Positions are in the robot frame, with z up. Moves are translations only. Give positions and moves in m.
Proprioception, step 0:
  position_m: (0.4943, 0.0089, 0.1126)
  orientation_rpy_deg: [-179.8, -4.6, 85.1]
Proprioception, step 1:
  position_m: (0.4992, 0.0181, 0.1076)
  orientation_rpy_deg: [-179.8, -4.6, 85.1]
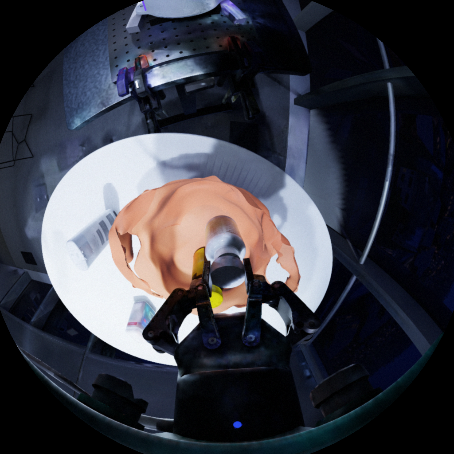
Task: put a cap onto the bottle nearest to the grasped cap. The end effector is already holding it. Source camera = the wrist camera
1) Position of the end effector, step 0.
(0.4943, 0.0089, 0.1126)
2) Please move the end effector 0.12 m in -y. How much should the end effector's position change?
(0.0000, -0.1200, 0.0000)
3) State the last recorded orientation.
[-179.8, -4.6, 85.1]
